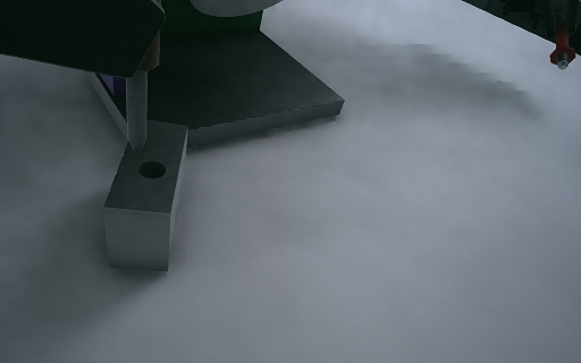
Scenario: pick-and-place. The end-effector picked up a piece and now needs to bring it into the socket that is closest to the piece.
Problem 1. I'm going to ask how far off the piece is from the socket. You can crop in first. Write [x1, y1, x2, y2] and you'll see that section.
[60, 90, 210, 240]
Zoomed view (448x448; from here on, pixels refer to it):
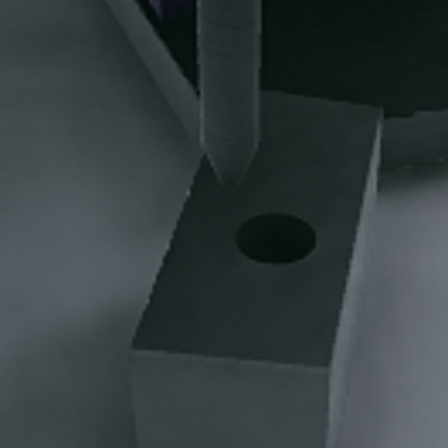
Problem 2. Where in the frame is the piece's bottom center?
(230, 183)
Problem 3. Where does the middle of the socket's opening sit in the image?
(276, 238)
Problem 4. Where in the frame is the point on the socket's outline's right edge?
(316, 238)
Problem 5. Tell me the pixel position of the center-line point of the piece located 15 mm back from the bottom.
(229, 78)
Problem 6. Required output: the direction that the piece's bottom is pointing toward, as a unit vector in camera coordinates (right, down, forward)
[-0.26, 0.71, 0.65]
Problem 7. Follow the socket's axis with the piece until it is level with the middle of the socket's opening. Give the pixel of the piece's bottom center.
(232, 232)
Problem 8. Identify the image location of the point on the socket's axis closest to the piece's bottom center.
(276, 189)
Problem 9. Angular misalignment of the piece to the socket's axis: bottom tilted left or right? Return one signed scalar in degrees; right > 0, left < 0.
-1
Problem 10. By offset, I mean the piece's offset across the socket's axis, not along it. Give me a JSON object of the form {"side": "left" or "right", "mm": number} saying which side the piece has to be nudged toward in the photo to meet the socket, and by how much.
{"side": "right", "mm": 5.0}
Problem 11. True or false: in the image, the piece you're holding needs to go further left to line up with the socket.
False
